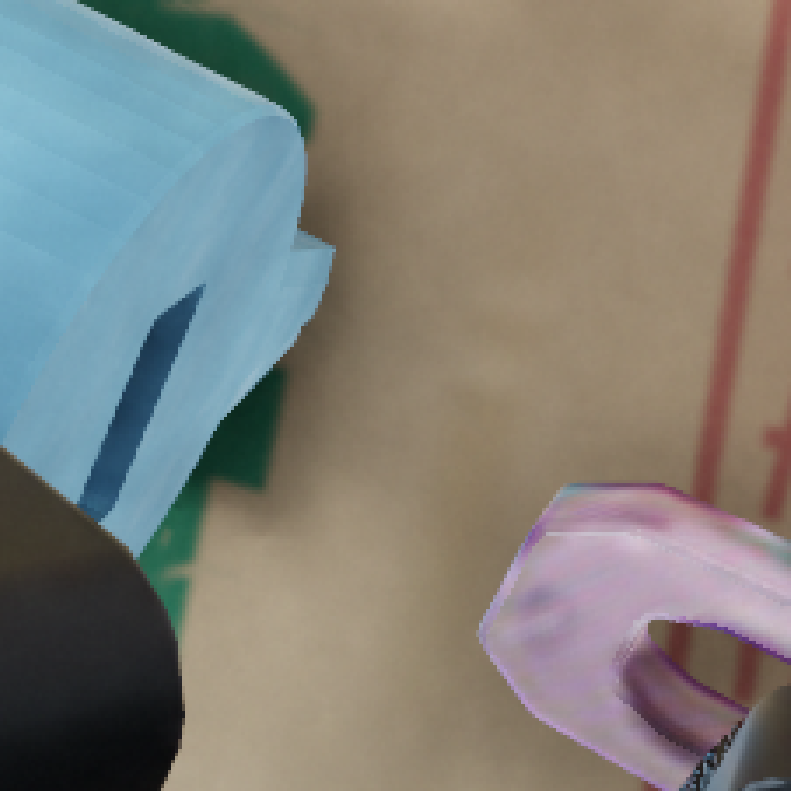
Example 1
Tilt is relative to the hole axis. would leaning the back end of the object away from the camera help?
no
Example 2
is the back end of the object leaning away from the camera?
yes
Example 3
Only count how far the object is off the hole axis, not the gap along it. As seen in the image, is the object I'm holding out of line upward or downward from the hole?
upward
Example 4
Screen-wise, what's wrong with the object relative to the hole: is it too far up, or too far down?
It's too far up on the screen.
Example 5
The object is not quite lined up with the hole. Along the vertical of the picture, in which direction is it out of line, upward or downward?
Upward
